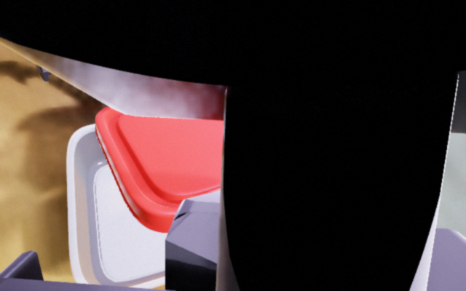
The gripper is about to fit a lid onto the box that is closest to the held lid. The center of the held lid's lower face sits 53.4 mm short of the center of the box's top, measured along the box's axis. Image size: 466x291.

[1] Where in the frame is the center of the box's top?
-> (148, 188)

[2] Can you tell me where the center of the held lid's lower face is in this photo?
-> (192, 141)

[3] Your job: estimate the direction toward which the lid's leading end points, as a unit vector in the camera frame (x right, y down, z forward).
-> [-0.06, 0.85, 0.52]

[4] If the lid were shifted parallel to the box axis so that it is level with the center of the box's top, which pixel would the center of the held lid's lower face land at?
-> (180, 176)

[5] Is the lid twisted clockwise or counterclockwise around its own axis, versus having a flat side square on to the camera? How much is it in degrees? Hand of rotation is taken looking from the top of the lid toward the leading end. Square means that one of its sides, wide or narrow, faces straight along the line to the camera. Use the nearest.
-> counterclockwise, 25°

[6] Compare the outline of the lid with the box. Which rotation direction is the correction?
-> Clockwise

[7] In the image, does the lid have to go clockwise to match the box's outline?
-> Yes.

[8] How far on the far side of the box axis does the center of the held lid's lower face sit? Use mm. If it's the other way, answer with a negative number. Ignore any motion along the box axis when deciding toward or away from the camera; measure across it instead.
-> 19

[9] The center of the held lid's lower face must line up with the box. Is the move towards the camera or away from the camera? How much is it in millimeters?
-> towards, 19 mm

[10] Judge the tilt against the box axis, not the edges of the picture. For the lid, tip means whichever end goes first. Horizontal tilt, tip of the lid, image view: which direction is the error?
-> Right

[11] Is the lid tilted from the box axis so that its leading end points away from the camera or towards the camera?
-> towards

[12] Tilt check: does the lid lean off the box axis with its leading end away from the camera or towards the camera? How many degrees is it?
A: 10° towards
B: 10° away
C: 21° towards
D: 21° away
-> C
